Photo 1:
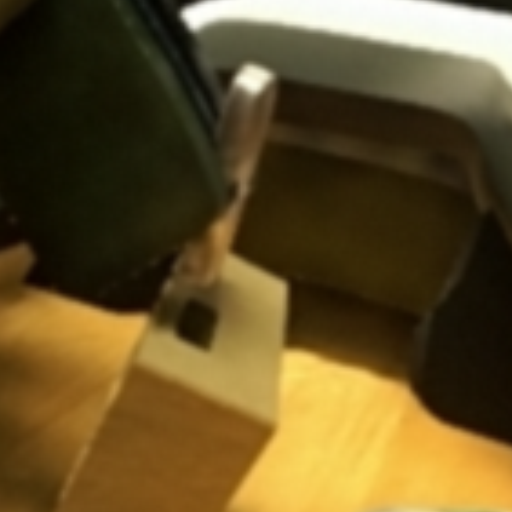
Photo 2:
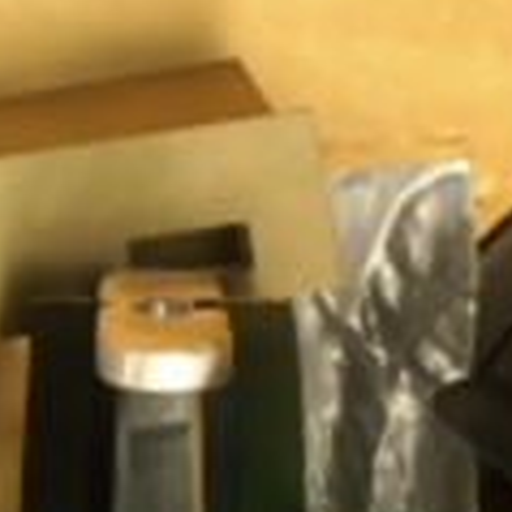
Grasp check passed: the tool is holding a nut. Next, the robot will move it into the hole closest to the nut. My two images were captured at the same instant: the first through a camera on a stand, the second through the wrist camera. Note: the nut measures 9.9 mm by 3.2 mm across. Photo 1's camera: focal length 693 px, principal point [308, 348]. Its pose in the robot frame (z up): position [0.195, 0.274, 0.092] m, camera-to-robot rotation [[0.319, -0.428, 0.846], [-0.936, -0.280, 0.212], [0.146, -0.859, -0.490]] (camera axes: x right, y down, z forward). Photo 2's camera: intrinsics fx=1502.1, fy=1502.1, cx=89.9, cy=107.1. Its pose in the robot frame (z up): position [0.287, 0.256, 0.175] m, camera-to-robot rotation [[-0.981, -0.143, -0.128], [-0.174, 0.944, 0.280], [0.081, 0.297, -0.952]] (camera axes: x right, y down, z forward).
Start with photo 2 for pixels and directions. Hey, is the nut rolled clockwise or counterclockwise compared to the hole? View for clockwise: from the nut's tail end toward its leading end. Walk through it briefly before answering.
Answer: Across its leading end, its midline runs from [112, 286] to [202, 288]
Matched to the hole, that would run from [113, 294] to [202, 280]
So it's rolled about 10° clockwise
Final answer: clockwise
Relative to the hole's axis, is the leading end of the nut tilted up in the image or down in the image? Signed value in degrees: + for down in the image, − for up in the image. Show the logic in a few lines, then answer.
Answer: Leading end at [157, 287]
20 mm back along its center line: [164, 354]
If it were straight, that would be at [165, 303]
The difference has a component of 52.3 px down in the image
At about 13.89 px/mm, that's 52.3 / 13.89 = 3.8 mm
Its tail end leans asin(3.8 / 20) = 11° that way, so its leading end points up in the image
Final answer: -11
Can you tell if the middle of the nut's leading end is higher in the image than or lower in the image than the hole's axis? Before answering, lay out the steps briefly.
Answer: Leading end at [157, 287], hole at [190, 255]
Gap along the axis ≈ 3.5 mm
Pushed straight in, it lands at [156, 284]
Its miss has a component of 29.9 px down in the image
Scale that way ≈ 11.4 px/mm
Offset = 29.9 / 11.4 = 2.6 mm
Final answer: lower
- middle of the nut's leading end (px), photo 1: [198, 279]
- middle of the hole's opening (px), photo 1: [198, 323]
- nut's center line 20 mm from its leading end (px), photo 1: [248, 109]
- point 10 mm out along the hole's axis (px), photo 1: [237, 251]
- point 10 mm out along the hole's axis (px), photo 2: [196, 259]
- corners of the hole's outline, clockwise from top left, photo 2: [125, 240], [248, 221], [255, 269], [132, 289]
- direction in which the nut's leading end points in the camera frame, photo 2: [0.02, -0.13, 0.99]
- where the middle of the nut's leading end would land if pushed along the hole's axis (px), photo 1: [185, 303]
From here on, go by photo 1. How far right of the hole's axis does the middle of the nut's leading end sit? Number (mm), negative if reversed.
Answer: -2.4
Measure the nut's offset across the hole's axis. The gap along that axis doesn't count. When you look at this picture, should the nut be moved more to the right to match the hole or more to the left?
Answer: right
